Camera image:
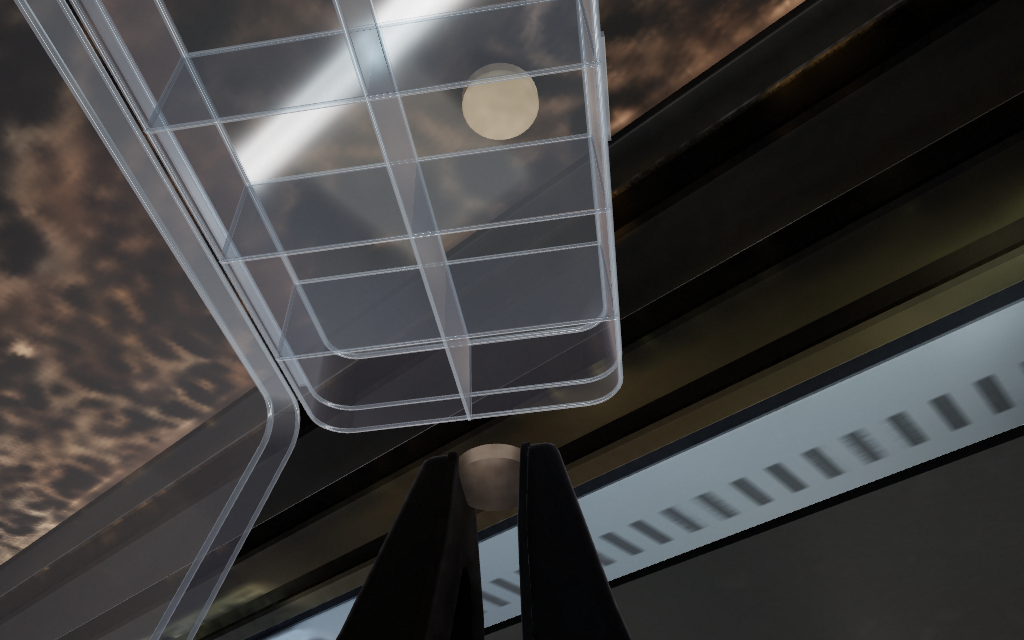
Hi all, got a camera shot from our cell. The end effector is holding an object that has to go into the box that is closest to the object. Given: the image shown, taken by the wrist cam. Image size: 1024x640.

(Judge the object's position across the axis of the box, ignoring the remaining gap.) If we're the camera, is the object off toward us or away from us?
away from us
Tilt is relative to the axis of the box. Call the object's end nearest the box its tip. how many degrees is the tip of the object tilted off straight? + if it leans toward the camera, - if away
-7°
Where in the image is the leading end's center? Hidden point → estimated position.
(495, 464)
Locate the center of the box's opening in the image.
(520, 279)
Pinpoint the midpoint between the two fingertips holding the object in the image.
(497, 471)
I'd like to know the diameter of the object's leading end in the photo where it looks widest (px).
84 px
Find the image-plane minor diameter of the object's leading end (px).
53 px
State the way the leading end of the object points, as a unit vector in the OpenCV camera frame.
[-0.03, -0.66, 0.75]
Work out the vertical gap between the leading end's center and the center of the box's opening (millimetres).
32.4 mm
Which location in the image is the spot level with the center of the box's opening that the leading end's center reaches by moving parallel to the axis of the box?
(490, 299)
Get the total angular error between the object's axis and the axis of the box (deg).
7°
